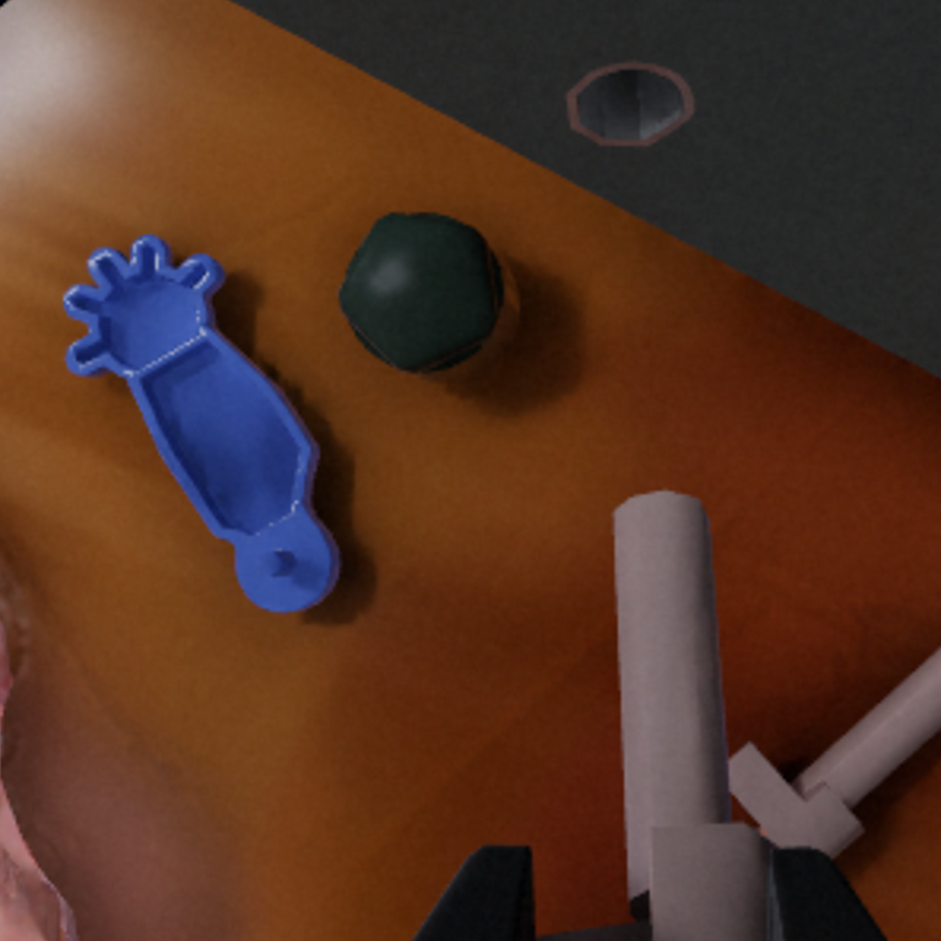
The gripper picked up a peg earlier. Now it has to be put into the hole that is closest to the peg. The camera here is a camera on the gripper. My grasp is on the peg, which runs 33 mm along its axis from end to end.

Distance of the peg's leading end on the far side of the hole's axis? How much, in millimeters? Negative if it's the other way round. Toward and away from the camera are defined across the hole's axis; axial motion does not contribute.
+2.7
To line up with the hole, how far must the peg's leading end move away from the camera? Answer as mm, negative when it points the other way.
-2.7
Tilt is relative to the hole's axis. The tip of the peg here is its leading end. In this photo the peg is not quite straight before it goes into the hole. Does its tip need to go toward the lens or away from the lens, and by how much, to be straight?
Toward the lens, 6°
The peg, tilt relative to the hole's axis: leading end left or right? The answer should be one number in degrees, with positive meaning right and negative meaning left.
+1
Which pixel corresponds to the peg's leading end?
(660,518)
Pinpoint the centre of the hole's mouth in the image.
(629,106)
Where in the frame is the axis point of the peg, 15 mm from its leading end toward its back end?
(671,725)
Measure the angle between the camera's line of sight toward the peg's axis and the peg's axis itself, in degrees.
56°
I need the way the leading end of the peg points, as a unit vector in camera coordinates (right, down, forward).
[-0.05, -0.79, 0.61]
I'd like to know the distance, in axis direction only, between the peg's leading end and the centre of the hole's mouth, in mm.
32.5 mm
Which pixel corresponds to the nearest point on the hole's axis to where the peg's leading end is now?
(658,499)
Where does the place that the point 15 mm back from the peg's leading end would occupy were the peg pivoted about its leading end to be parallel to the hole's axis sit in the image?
(676,735)
